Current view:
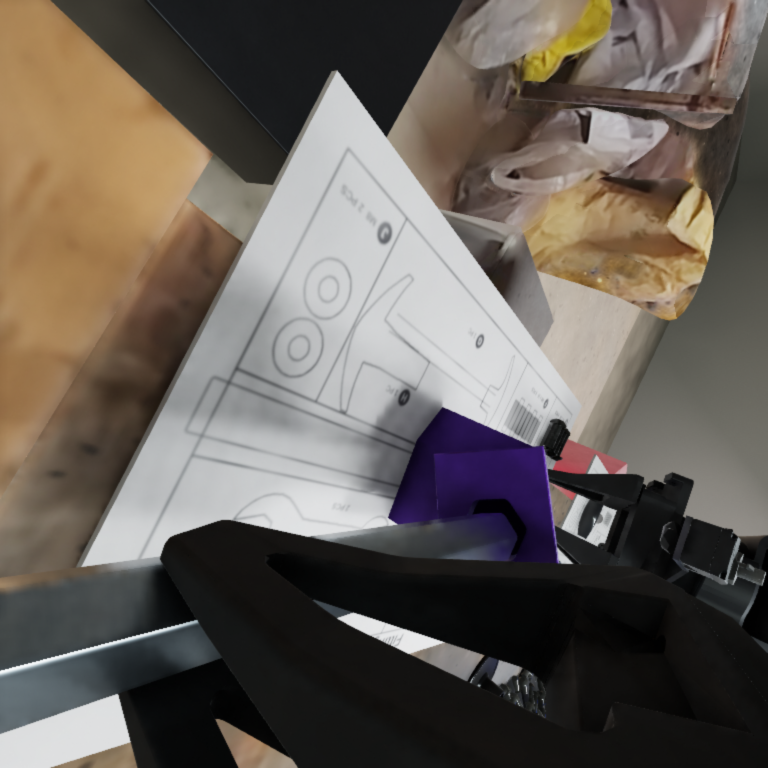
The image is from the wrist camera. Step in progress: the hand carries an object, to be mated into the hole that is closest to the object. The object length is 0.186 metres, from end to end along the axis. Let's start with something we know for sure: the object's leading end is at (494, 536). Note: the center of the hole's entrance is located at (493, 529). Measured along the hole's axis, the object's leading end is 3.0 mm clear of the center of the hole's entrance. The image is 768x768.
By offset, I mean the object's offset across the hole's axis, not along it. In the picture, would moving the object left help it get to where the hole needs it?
Yes
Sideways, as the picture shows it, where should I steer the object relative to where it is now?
Further left
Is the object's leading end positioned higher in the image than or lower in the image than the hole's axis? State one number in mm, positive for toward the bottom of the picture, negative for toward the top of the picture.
1.9
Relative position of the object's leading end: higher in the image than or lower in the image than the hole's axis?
Lower
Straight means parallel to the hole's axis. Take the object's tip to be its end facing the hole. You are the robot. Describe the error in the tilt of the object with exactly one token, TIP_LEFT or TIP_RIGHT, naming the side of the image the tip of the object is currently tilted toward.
TIP_RIGHT
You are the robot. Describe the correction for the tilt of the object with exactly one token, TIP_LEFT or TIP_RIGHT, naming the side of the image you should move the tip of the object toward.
TIP_LEFT
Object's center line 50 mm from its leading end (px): (419, 553)
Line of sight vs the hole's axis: 9°
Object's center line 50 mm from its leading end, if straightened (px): (471, 556)
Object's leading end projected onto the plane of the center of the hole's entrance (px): (495, 535)
